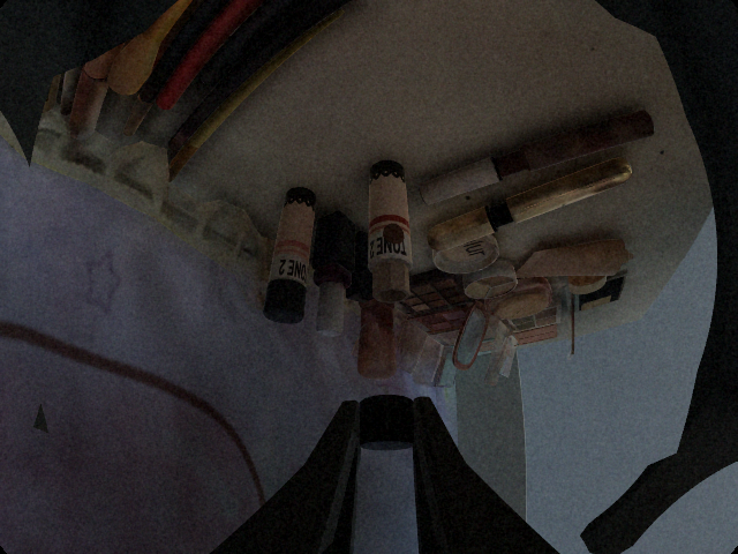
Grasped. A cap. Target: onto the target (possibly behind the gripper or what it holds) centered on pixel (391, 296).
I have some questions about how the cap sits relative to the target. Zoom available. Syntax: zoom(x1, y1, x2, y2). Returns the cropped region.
zoom(220, 270, 480, 530)
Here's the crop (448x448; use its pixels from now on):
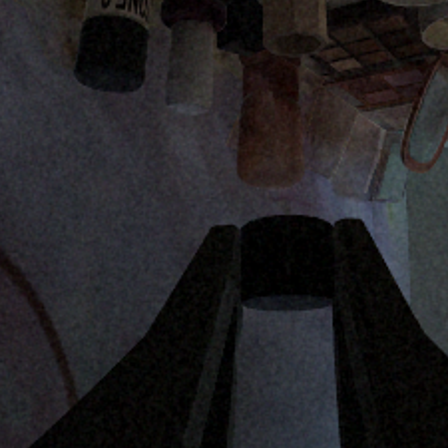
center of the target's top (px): [295, 44]
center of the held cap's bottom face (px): [287, 229]
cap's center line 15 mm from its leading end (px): [287, 299]
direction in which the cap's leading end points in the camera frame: [0.01, -0.75, 0.66]
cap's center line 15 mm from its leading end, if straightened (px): [287, 300]
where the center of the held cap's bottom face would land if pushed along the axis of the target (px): [285, 40]
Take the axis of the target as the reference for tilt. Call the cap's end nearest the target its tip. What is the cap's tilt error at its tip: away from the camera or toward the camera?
The tip is off by 14° away from the camera.
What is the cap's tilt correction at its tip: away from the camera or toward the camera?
The tip needs 14° toward the camera.
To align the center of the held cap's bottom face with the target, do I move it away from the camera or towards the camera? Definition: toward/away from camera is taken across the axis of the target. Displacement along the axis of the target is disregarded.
away
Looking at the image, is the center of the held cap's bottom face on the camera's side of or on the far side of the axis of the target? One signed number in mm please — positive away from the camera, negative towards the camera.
-2.7
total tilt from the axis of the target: 14 degrees
